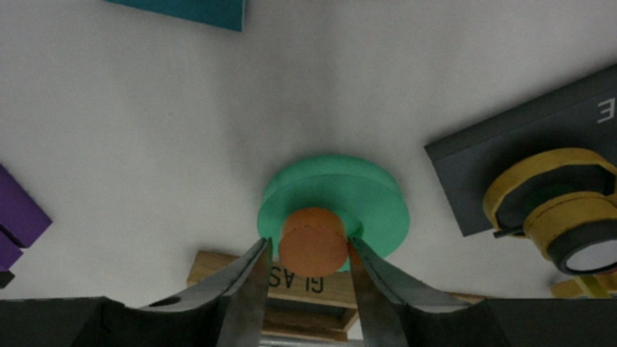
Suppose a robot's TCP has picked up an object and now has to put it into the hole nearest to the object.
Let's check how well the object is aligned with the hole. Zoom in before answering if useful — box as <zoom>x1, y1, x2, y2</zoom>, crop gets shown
<zoom>210, 140, 400, 330</zoom>
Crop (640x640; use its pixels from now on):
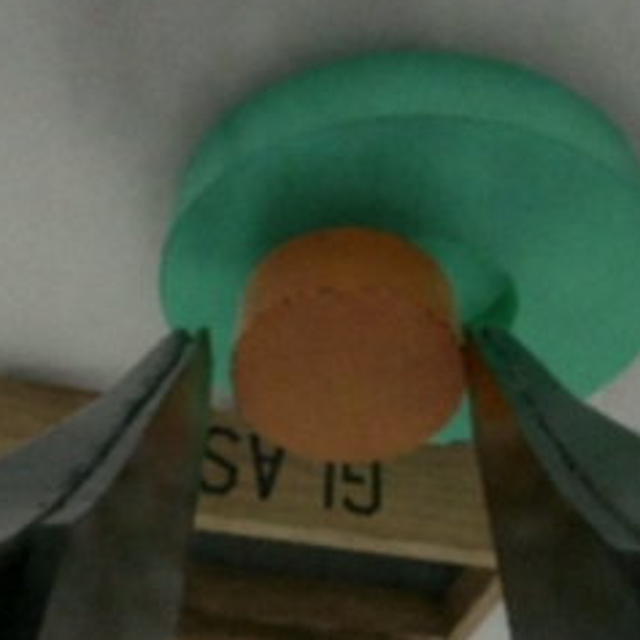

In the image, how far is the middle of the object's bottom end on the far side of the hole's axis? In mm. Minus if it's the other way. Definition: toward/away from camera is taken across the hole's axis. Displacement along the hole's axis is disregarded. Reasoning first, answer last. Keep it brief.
Leading end at (348, 315), hole at (412, 309)
Gap along the axis ≈ 8.3 mm
Pushed straight in, it lands at (348, 276)
Its miss has a component of 33.8 px nearer to the camera
Scale that way ≈ 3.67 px/mm
Offset = 33.8 / 3.67 = 9.2 mm
=> -9.2

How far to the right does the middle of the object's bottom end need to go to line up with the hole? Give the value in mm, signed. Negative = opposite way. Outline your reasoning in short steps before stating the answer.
Leading end at (348, 315), hole at (412, 309)
Gap along the axis ≈ 8.3 mm
Pushed straight in, it lands at (348, 276)
Its miss has a component of 63.1 px to the left
Scale that way ≈ 5.71 px/mm
Offset = 63.1 / 5.71 = 11.1 mm
=> 11.1

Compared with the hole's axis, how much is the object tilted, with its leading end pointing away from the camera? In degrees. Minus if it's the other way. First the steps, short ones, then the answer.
If it were straight, the object would be seen about 52° from end-on
It's seen about 41° from end-on
Its rear end leans 52 - 41 = 11° nearer to the camera, so its leading end points further from the camera
=> 11

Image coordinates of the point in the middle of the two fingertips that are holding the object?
(346, 307)

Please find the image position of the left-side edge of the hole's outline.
(307, 310)

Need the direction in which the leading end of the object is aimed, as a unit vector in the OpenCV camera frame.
[0.01, -0.48, 0.88]

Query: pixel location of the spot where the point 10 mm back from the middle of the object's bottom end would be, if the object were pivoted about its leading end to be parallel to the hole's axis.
(347, 366)

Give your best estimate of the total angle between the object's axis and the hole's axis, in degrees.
11°
